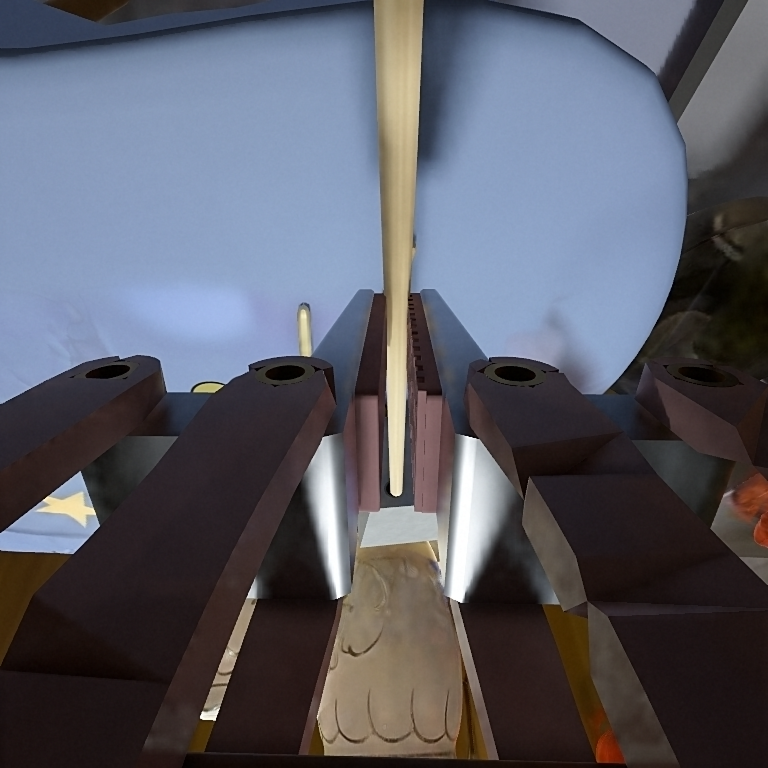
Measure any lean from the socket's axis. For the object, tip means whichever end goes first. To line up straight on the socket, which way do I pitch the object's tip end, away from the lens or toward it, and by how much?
Toward the lens, 6°
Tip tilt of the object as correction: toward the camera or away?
As correction, the tip should be tilted 6° toward the camera.
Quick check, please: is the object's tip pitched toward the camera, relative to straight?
No
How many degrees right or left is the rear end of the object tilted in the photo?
8° left.
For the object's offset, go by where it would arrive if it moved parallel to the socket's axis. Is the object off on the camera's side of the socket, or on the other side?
the camera's side
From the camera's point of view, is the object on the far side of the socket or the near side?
The near side
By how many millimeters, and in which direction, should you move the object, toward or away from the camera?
5.9 mm away from the camera
